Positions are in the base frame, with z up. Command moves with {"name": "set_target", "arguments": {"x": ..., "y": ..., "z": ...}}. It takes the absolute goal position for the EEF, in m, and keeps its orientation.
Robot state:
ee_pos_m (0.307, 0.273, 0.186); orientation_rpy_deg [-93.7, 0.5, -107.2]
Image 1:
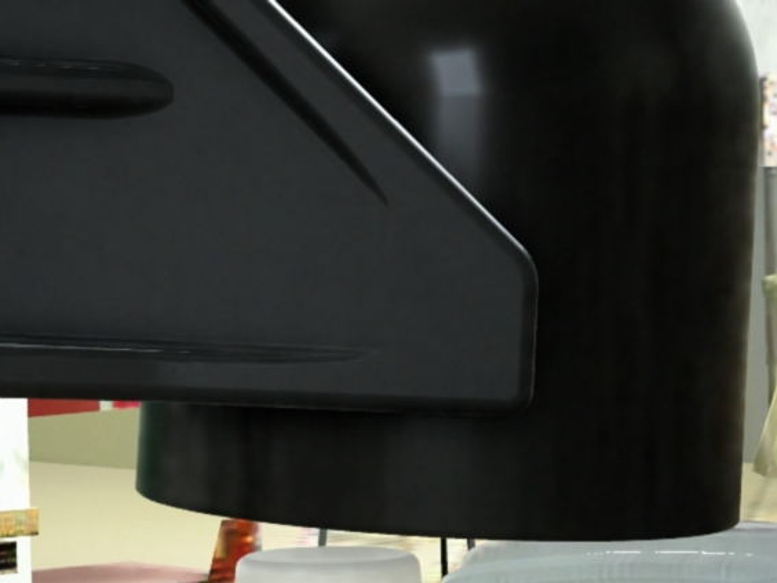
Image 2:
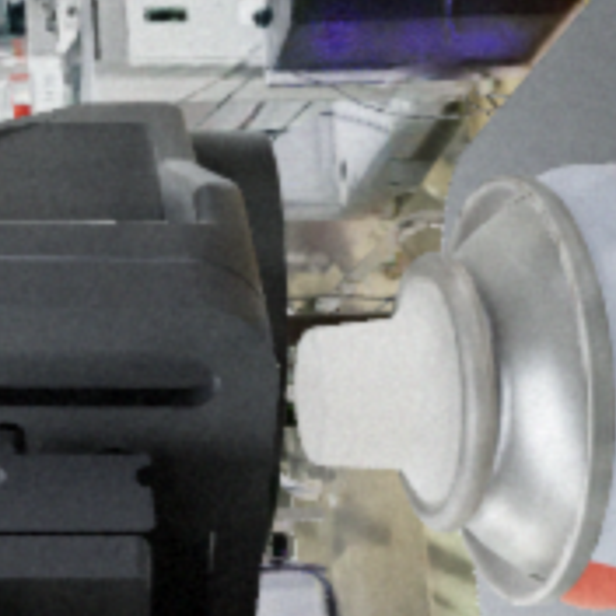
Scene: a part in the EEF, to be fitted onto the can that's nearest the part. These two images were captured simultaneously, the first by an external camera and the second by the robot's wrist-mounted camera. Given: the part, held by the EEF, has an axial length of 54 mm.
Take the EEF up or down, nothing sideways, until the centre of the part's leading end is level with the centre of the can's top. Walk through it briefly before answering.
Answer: Now at (0.307, 0.273, 0.186)
Move by (0.000, 0.000, -0.004)
x: 0.307 + 0.000 = 0.307
y: 0.273 + 0.000 = 0.273
z: 0.186 - 0.004 = 0.182
=> {"name": "set_target", "arguments": {"x": 0.307, "y": 0.273, "z": 0.182}}
